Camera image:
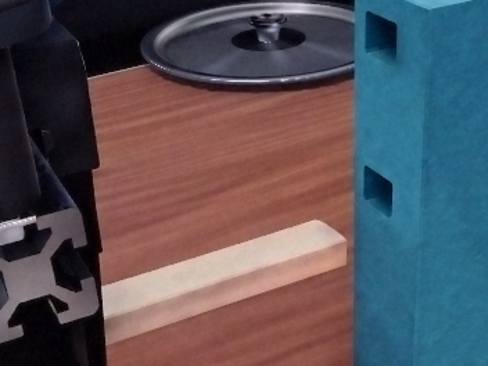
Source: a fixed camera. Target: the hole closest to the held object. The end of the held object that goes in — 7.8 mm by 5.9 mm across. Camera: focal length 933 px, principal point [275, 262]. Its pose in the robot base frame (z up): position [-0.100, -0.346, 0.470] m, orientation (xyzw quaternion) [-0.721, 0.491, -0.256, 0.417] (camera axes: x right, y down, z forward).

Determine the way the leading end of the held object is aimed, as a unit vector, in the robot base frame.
[0.77, -0.64, 0.01]
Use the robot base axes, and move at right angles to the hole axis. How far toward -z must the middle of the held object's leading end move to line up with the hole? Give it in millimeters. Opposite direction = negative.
-5
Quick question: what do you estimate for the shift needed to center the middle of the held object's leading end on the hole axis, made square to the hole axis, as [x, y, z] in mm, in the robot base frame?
[1.7, 2.0, 5.4]
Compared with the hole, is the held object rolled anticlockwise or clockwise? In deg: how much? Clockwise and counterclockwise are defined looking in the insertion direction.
clockwise, 6°
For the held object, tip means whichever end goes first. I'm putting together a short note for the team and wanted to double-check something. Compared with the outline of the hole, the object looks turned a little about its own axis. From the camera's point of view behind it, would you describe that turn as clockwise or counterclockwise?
Clockwise
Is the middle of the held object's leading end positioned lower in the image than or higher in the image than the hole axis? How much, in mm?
lower, 6 mm
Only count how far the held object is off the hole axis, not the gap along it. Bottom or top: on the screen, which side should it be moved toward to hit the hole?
top
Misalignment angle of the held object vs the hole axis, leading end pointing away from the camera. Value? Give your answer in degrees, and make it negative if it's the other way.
0
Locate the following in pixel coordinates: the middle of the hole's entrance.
[377, 191]
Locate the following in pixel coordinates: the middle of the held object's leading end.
[335, 241]
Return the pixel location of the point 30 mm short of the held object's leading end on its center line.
[169, 294]
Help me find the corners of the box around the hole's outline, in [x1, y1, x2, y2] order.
[363, 165, 392, 216]
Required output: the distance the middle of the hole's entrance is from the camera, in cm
16.0 cm
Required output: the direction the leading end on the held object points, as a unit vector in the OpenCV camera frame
[0.88, -0.28, 0.37]
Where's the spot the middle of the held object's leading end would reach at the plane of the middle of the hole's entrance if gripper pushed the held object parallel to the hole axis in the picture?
[385, 225]
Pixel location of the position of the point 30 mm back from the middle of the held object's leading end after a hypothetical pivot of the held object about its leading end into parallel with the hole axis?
[169, 292]
